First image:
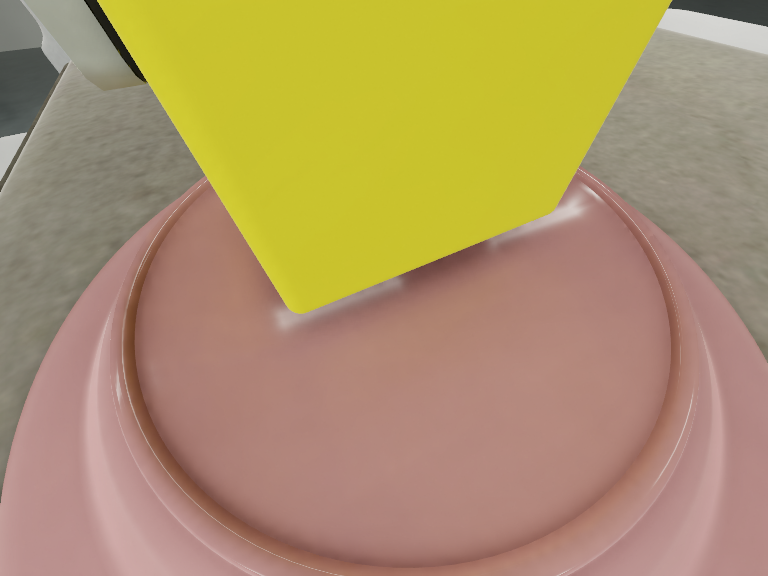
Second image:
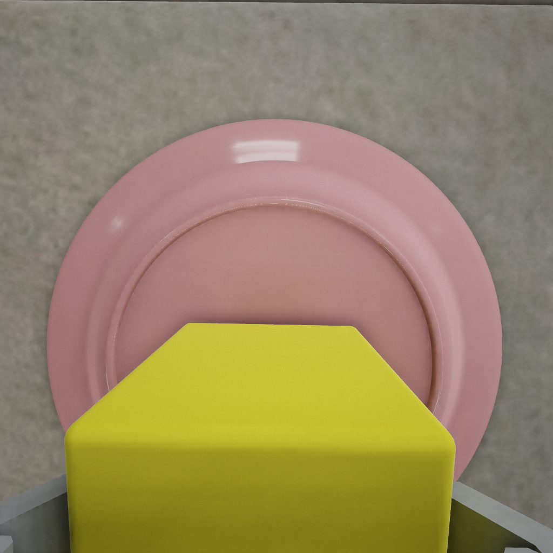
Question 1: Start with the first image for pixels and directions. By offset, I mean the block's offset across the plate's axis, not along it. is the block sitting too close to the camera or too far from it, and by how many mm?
too far from the camera, 12.4 mm
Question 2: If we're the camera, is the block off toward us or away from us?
away from us
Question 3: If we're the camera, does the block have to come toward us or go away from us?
toward us
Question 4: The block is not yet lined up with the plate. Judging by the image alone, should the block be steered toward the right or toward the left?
Toward the right
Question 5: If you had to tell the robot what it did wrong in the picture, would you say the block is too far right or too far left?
I'd say it's too far left.
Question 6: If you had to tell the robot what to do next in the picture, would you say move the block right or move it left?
I'd say move it right.
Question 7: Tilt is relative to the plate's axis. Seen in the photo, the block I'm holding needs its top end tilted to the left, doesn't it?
No
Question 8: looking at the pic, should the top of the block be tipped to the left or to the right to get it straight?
right
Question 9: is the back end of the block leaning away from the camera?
yes
